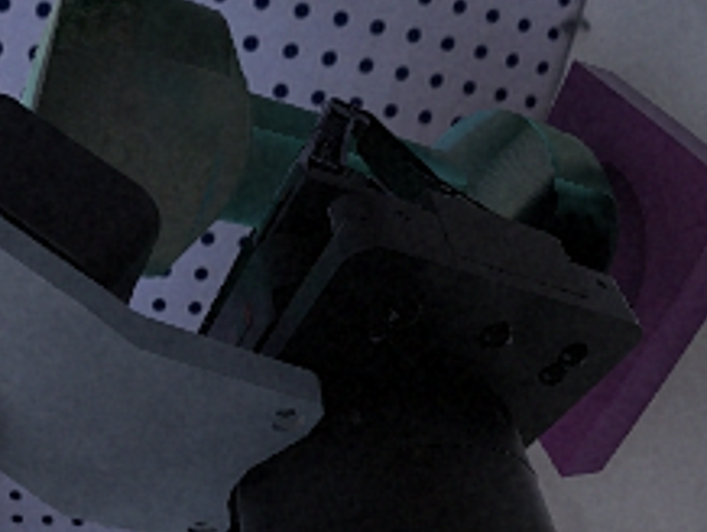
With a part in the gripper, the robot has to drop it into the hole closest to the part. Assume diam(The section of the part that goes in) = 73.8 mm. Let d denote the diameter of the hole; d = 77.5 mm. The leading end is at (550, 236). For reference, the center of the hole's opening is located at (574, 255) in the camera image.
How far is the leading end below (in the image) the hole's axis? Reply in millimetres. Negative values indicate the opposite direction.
-6.4
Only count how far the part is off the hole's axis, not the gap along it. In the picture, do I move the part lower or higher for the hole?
Move it lower in the picture.
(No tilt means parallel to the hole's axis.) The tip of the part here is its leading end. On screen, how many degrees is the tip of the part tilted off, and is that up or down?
4.8°, down
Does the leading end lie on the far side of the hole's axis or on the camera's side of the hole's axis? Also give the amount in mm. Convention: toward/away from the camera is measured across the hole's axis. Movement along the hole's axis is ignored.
0.3 mm to the camera's side
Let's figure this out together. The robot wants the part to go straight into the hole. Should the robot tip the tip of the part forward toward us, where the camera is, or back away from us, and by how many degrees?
Forward toward us, 9.0 degrees.
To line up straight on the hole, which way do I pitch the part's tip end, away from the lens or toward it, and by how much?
Toward the lens, 9.0°
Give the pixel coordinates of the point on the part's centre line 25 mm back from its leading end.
(503, 224)
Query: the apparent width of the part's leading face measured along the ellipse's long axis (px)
174
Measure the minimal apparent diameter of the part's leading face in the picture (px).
127
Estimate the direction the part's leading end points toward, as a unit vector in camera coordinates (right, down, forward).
[0.75, 0.17, 0.64]
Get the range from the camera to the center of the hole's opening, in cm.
28.1 cm
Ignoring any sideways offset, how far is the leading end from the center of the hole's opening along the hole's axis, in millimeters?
12.9 mm
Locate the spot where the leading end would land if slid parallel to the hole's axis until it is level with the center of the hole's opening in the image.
(576, 239)
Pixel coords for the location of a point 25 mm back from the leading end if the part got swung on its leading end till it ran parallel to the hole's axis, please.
(495, 229)
